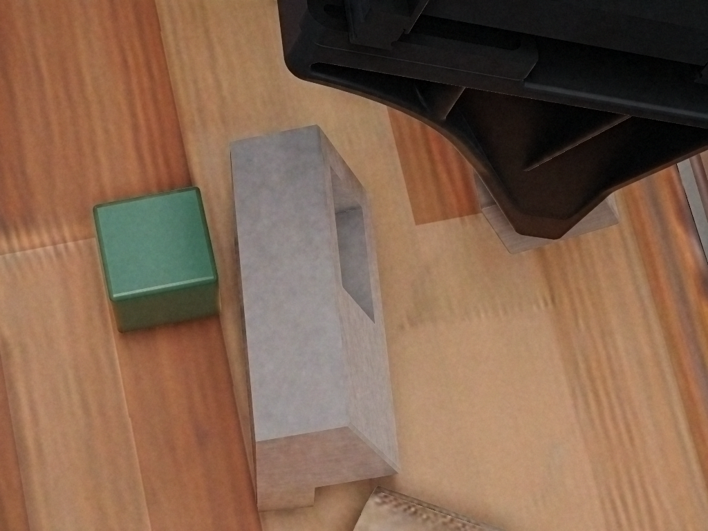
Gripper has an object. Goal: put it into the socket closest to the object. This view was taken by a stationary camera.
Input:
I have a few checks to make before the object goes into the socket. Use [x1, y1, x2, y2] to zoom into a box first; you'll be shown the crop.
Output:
[190, 0, 560, 370]
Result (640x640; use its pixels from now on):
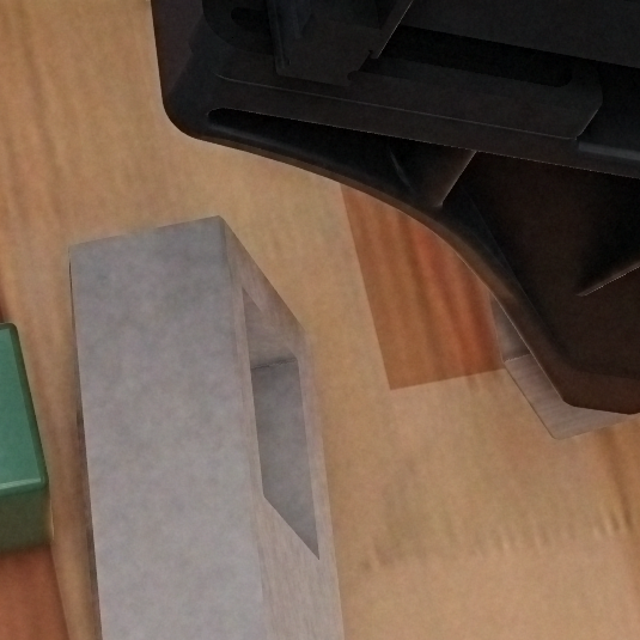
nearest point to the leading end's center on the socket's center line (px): (520, 380)
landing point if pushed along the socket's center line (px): (270, 360)
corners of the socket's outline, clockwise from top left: (241, 284), (297, 360), (319, 560), (263, 496)
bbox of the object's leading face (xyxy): [462, 182, 554, 443]
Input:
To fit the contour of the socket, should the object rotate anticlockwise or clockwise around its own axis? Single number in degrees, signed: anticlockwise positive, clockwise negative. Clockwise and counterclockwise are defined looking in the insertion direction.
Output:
5
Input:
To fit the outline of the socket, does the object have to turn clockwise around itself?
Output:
no
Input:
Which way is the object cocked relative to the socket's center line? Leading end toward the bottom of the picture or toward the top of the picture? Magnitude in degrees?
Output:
down, 6°
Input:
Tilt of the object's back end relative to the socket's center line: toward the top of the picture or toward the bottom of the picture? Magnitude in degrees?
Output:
up, 6°
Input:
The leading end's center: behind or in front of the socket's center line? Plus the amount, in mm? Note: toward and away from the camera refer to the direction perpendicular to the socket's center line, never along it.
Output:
behind, 1.3 mm
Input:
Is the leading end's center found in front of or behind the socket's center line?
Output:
behind
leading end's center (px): (509, 314)
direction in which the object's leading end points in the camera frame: [-0.93, 0.28, 0.23]
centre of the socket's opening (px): (281, 425)
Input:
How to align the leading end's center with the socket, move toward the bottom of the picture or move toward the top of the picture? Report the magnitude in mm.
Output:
down, 9.7 mm
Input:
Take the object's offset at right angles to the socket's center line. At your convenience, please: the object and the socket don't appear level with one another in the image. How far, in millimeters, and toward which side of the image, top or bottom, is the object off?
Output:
Toward the top, 9.7 mm
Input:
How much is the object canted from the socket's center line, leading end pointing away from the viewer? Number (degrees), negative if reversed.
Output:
1
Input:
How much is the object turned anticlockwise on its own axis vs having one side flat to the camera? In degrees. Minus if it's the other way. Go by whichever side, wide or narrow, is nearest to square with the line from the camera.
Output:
-28
